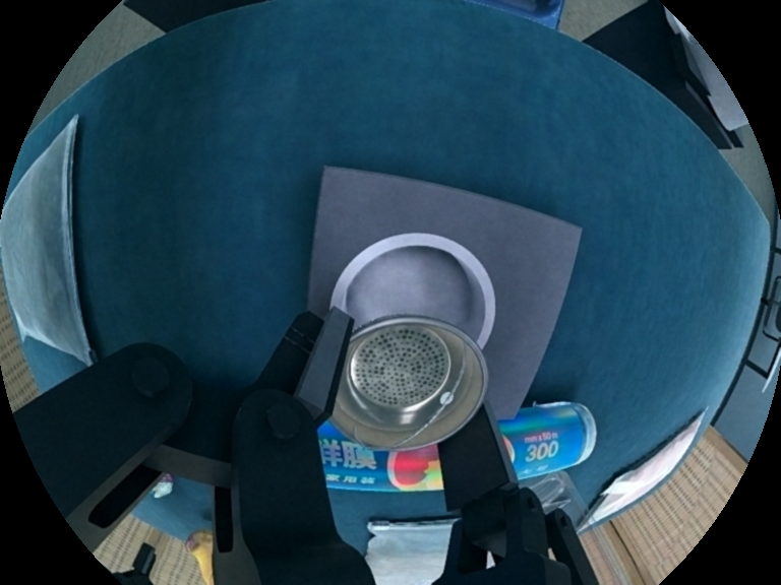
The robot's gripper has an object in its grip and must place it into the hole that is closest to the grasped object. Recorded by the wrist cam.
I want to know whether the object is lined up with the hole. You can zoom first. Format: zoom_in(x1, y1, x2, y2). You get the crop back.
zoom_in(210, 190, 580, 560)
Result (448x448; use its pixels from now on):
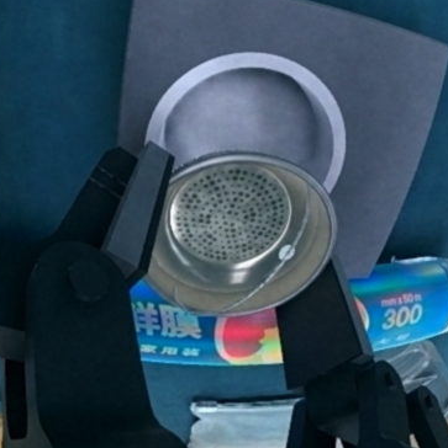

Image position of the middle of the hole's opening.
[248, 157]

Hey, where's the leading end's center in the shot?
[231, 217]

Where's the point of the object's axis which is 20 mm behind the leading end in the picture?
[239, 264]

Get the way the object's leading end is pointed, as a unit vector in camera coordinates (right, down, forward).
[-0.07, -0.30, 0.95]

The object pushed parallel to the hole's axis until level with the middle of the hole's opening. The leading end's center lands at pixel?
[226, 186]

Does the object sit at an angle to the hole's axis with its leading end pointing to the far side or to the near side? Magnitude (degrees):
0.3 deg to the near side

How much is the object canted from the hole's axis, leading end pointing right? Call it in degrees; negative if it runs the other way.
-1.1

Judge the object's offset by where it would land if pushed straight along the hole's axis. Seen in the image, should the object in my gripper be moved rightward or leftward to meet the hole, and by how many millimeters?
Rightward, 9.3 mm

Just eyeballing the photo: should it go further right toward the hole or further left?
It should go further right.

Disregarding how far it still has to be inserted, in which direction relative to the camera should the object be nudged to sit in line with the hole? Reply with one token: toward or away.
toward
